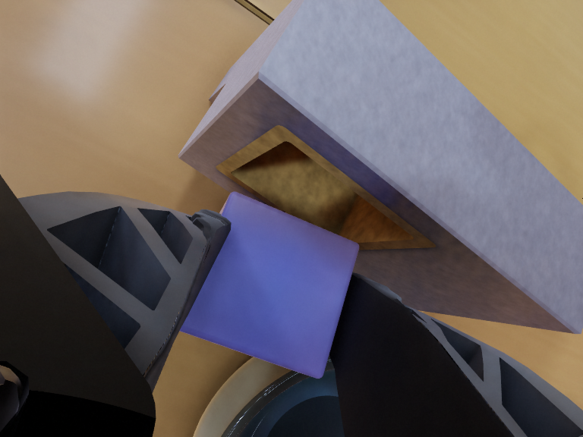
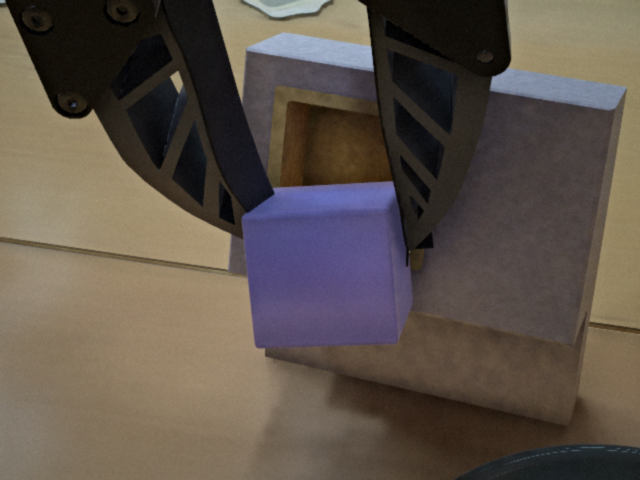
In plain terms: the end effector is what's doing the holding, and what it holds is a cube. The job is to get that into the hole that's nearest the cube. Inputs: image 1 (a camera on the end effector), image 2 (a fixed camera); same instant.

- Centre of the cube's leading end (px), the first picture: x=280, y=230
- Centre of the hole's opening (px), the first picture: x=314, y=203
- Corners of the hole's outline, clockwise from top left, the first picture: x=229, y=172, x=287, y=139, x=416, y=239, x=332, y=244
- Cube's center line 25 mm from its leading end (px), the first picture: x=244, y=334
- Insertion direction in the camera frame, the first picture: [0.45, -0.84, 0.31]
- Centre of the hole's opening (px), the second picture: x=348, y=178
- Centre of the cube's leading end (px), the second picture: x=342, y=246
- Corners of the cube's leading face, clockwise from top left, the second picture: x=270, y=187, x=404, y=179, x=413, y=304, x=282, y=309
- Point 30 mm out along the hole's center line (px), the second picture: x=305, y=214
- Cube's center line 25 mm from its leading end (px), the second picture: x=322, y=275
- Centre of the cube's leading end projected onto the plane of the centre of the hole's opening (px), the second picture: x=348, y=239
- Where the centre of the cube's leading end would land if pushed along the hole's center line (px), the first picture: x=290, y=213
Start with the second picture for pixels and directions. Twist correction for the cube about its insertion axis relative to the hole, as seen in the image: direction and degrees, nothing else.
clockwise 12°
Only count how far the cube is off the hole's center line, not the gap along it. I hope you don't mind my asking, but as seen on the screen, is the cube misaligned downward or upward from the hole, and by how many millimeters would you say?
Downward, 14 mm
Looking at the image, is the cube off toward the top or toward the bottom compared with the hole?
It's off toward the bottom of the image.
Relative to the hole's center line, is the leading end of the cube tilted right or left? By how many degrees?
Left, 8°
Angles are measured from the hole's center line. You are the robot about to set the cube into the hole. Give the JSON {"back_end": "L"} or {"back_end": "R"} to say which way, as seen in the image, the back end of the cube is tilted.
{"back_end": "R"}
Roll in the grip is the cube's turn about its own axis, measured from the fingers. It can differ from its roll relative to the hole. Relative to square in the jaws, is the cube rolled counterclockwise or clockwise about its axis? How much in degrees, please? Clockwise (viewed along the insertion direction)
Clockwise, 1°
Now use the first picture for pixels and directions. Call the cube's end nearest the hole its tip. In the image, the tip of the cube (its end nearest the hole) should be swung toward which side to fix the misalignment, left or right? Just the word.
right
